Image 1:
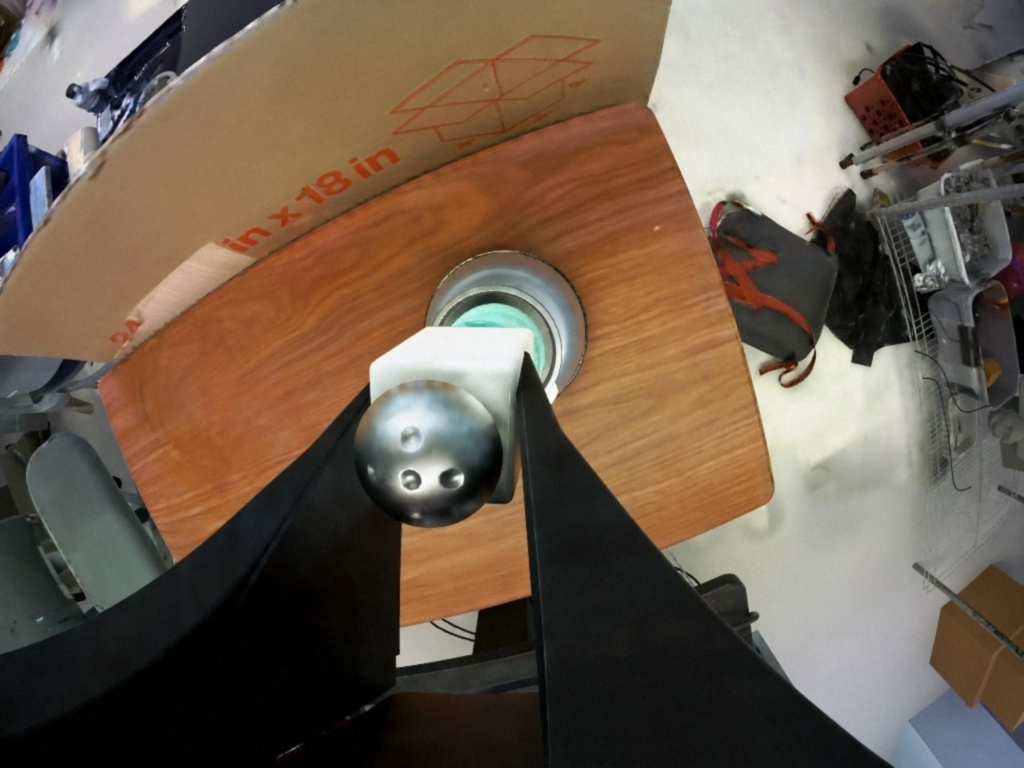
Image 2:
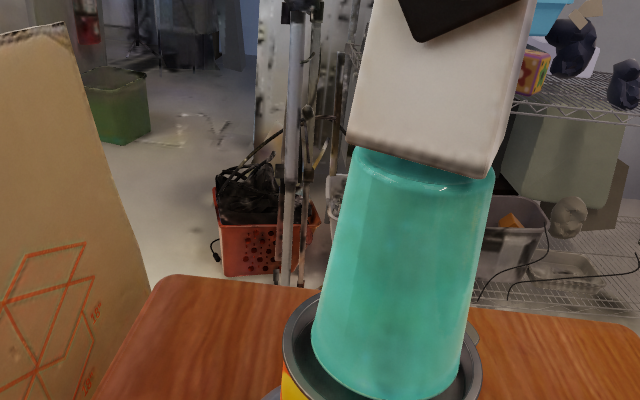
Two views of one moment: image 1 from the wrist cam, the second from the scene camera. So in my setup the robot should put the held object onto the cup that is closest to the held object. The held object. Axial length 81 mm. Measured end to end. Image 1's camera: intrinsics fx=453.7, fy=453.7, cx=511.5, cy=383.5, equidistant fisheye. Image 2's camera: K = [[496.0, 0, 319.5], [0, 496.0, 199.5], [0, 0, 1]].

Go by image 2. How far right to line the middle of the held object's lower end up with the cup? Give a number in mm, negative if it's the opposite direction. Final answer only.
0
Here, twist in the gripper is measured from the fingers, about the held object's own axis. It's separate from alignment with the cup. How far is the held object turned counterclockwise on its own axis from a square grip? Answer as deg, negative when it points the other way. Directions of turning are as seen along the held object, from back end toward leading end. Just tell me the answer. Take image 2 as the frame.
-8
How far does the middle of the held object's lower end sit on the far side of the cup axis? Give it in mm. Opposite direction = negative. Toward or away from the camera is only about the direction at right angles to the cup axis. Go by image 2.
0
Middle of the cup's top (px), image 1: (478, 378)
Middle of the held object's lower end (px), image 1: (477, 381)
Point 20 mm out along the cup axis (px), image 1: (470, 389)
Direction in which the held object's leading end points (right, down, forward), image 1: [0.05, -0.19, 0.98]
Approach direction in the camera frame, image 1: [0.04, -0.18, 0.98]
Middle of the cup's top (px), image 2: (424, 156)
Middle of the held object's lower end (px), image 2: (428, 140)
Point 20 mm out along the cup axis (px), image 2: (439, 83)
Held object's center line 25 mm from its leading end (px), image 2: (450, 44)
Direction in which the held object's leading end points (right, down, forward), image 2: [-0.11, 0.87, 0.48]
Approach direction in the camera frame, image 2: [-0.10, 0.88, 0.46]
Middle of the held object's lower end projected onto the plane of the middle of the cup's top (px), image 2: (424, 156)
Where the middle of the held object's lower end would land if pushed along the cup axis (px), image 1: (479, 378)
